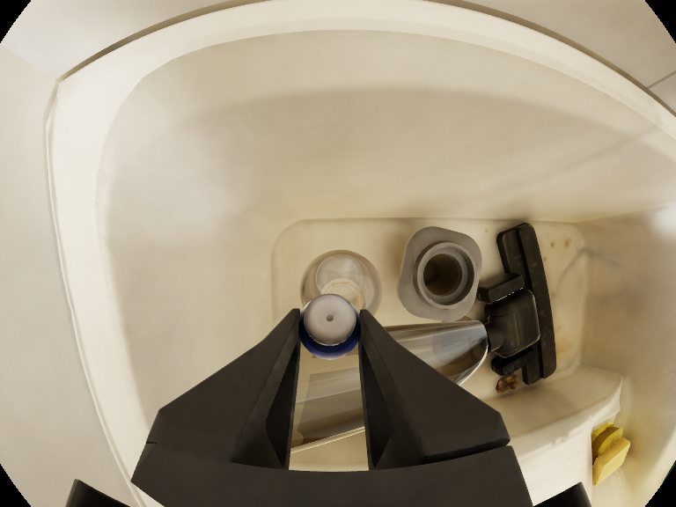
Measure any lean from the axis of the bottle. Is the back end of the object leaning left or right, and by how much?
Right, 2°

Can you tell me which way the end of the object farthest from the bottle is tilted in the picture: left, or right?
Right

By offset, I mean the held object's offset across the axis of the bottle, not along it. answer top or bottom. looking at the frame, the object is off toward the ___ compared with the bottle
bottom

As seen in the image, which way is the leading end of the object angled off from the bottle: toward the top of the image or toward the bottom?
bottom

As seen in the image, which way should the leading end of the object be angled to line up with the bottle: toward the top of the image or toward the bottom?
top

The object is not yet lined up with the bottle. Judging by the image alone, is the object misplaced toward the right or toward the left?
Toward the left
